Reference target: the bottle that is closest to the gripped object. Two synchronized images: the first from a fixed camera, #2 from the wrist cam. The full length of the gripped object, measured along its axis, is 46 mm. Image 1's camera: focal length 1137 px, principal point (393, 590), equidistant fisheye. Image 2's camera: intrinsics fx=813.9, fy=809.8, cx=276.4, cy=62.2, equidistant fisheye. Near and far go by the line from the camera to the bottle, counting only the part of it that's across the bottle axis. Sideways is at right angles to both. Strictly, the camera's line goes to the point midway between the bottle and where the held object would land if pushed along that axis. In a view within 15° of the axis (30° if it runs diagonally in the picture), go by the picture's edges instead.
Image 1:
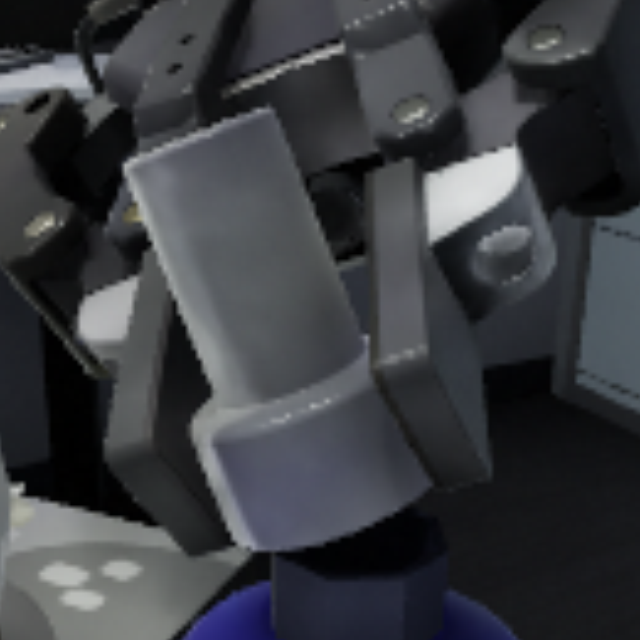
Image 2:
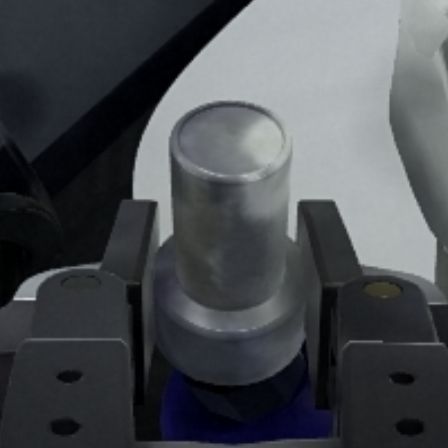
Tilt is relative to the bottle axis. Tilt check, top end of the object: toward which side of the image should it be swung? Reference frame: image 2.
Left

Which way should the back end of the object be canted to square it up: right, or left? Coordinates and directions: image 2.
It should be canted left.

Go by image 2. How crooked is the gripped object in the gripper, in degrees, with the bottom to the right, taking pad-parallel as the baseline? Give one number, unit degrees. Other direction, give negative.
0

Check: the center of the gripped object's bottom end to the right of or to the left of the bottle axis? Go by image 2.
Right

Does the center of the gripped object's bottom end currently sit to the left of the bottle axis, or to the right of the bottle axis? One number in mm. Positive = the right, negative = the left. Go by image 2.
2.4

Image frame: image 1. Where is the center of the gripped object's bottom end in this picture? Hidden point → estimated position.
(339, 491)

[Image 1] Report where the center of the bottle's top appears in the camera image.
(358, 534)

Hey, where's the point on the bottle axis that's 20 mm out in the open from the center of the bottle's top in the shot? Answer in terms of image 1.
(364, 384)

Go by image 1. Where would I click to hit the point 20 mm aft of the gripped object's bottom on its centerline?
(279, 342)

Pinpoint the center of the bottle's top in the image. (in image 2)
(229, 343)

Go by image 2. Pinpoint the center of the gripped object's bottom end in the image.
(229, 321)

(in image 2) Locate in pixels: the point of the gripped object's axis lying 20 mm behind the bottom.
(229, 253)

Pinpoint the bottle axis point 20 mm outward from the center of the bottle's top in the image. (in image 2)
(186, 284)

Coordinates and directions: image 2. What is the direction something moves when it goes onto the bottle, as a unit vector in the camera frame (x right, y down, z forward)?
[0.34, 0.75, 0.57]

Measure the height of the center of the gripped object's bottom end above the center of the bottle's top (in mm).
6.0

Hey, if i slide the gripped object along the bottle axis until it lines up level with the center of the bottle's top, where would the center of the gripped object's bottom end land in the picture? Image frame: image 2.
(241, 338)

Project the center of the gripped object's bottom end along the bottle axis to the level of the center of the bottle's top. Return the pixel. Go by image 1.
(338, 534)

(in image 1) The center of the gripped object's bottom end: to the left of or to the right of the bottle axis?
Left
